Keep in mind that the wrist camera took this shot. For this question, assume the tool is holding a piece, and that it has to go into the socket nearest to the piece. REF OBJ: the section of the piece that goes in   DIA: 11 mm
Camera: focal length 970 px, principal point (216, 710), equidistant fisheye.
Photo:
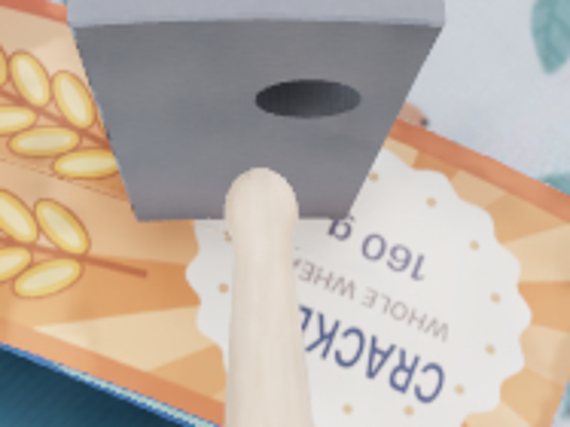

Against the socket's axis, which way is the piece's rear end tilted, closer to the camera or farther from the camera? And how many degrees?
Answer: closer, 2 deg
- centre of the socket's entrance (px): (308, 99)
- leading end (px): (259, 170)
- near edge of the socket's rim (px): (308, 79)
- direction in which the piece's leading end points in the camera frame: [-0.03, -0.98, -0.20]
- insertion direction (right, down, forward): [-0.02, -0.97, -0.24]
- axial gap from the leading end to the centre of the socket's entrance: 12.1 mm
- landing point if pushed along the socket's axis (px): (257, 100)
